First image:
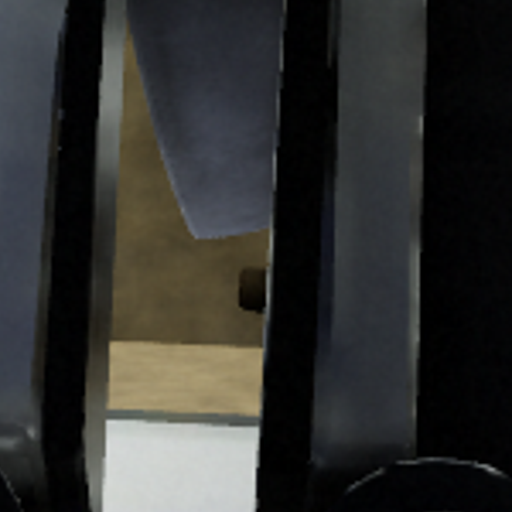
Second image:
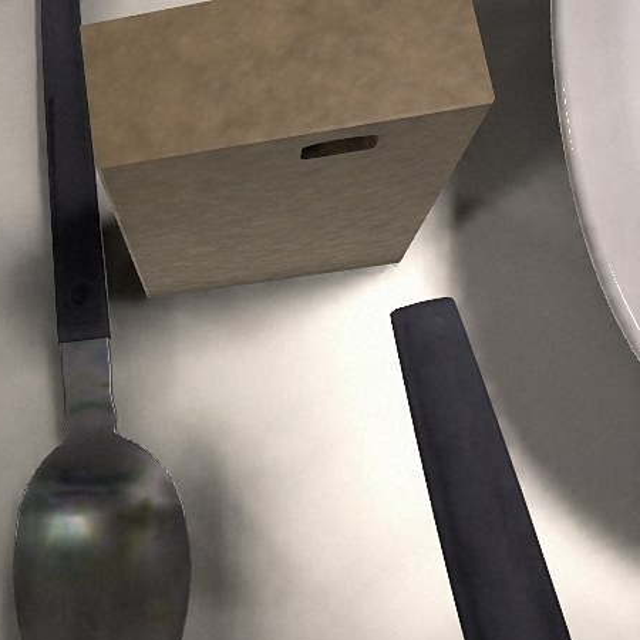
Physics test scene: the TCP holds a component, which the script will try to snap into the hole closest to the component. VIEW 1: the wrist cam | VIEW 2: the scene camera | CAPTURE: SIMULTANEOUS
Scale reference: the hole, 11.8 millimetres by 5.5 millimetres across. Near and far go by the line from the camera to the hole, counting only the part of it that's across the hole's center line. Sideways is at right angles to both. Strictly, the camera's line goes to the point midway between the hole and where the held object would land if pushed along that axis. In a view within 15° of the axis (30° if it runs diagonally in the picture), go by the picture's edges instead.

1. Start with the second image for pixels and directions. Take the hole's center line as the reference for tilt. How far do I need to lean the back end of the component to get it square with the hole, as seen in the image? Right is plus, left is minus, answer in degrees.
-4°
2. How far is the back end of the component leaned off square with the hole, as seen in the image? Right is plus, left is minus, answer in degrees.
4°
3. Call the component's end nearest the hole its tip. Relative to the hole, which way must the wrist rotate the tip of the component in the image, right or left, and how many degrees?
Right, 4 degrees
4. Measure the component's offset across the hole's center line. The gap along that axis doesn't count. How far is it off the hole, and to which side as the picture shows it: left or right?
7.1 mm to the right
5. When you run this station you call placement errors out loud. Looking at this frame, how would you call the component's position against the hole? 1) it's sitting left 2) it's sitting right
2
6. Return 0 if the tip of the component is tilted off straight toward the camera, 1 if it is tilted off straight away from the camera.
1
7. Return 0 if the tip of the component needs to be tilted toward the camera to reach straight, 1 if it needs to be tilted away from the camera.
0
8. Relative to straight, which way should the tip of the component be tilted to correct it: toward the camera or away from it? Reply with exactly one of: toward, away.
toward
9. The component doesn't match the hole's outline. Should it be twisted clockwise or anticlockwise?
clockwise
